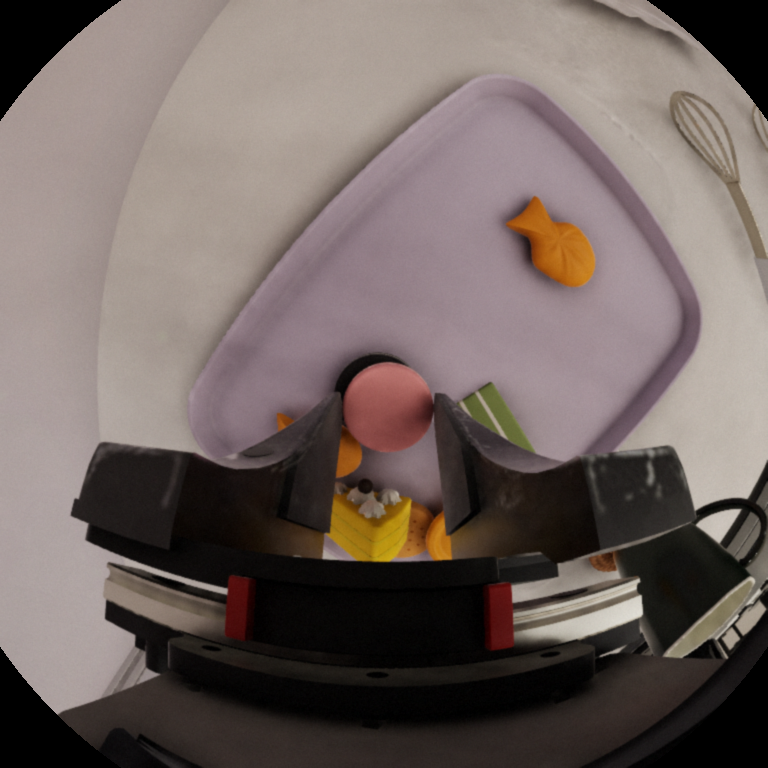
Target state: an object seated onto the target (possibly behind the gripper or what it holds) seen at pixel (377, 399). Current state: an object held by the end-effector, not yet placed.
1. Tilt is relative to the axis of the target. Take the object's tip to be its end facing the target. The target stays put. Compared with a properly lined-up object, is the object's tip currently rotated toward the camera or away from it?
The tip is rotated 4° away from the camera.
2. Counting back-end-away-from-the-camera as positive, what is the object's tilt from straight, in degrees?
-4 degrees
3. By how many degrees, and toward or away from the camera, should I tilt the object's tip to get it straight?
4 degrees, toward the camera.
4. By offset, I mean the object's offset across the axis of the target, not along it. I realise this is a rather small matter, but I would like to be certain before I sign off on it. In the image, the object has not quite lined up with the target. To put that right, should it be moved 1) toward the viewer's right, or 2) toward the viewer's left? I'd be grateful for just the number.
2
